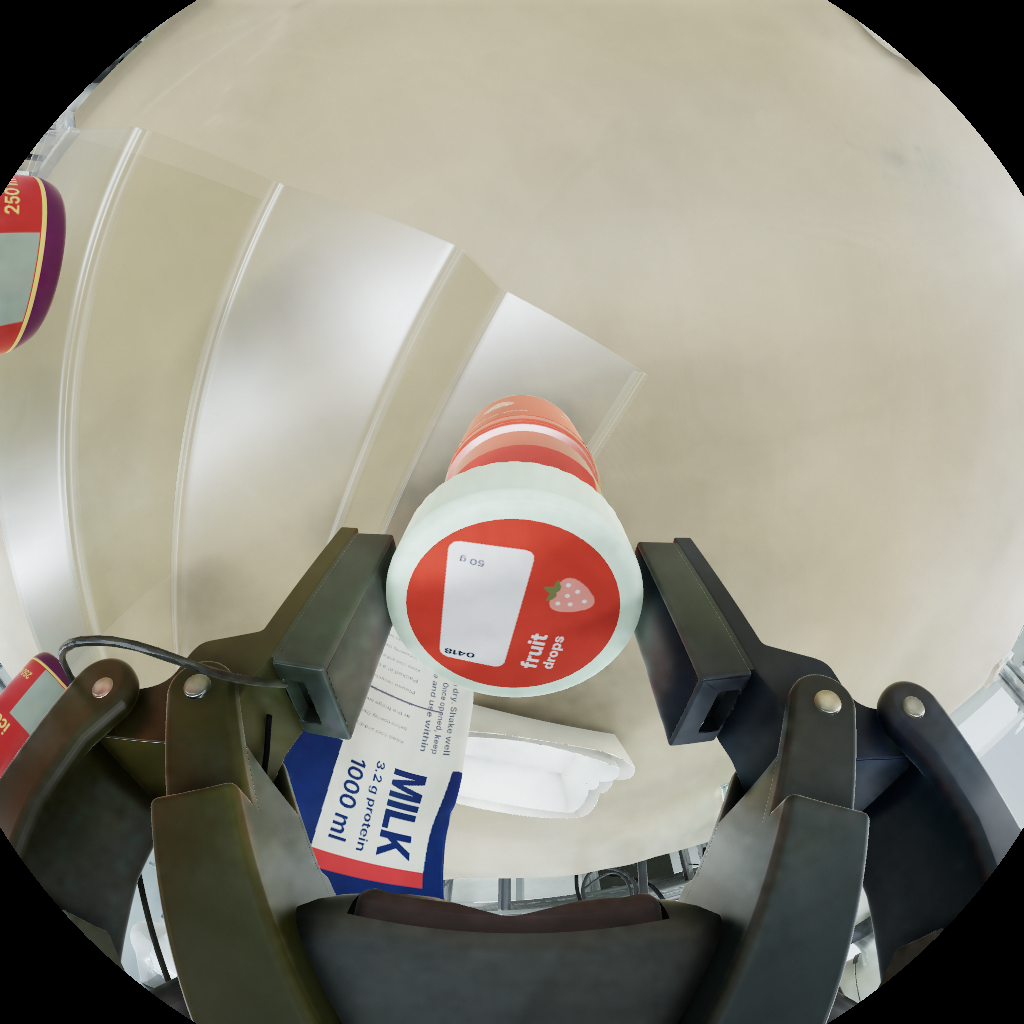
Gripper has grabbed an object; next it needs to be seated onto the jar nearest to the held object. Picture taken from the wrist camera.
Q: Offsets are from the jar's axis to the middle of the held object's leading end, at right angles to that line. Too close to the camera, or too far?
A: Too far.
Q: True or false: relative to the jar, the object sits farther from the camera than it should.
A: True
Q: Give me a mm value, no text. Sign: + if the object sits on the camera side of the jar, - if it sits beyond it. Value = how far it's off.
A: -2.5
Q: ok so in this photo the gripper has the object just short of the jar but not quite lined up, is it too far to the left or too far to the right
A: too far to the left
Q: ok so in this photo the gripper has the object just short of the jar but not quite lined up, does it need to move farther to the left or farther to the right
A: farther to the right
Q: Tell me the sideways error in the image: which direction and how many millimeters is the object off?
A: Left, 2.5 mm
